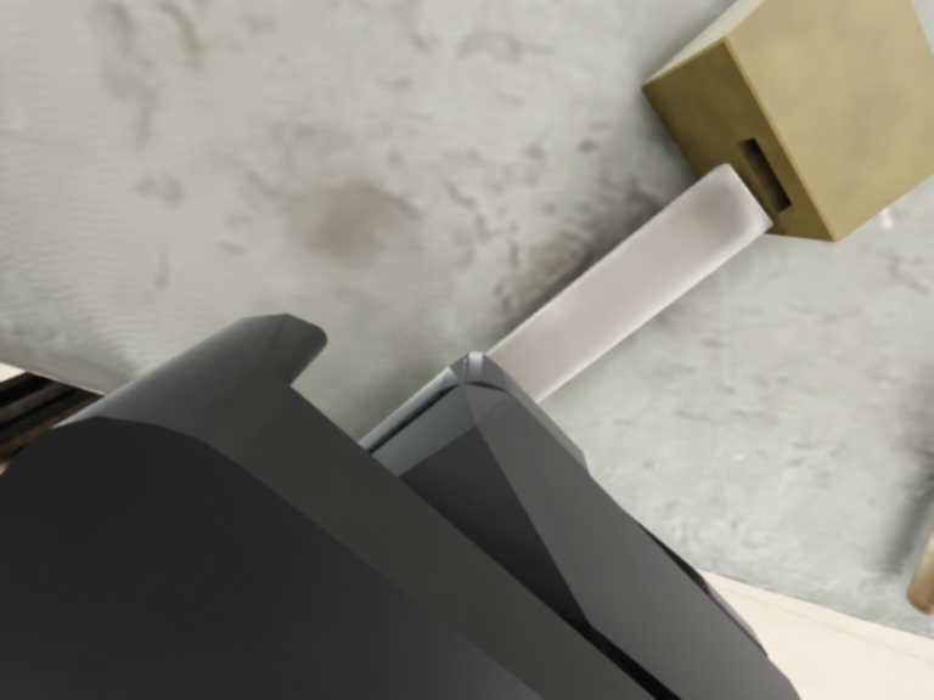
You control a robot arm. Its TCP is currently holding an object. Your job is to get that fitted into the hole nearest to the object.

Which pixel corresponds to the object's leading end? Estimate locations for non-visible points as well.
[747, 193]

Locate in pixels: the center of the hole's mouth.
[767, 179]

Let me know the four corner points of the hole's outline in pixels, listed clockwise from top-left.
[735, 141], [754, 138], [799, 216], [778, 215]

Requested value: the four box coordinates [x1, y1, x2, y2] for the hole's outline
[735, 138, 799, 216]

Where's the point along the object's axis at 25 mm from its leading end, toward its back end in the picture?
[658, 263]

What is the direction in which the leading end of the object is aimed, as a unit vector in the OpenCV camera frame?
[0.73, -0.62, -0.28]

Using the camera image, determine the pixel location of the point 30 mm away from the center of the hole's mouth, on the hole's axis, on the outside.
[653, 268]

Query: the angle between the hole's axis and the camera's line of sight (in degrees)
64

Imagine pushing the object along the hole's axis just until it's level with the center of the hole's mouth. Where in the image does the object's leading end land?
[752, 189]

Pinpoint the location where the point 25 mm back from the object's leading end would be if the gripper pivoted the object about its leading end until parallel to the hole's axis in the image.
[659, 262]

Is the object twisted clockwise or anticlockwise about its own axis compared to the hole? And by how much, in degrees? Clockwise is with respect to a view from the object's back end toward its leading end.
8° anticlockwise

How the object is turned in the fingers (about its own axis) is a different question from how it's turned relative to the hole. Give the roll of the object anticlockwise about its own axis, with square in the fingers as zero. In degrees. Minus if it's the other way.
8

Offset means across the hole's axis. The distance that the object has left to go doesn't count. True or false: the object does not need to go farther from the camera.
True

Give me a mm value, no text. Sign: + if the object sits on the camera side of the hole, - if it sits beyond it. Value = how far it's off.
-8.0

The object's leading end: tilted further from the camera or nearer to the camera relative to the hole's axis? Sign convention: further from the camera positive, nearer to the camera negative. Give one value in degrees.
-4

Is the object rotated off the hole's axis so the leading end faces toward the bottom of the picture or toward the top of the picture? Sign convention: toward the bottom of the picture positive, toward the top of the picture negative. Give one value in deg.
0

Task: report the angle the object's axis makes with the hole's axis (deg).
4
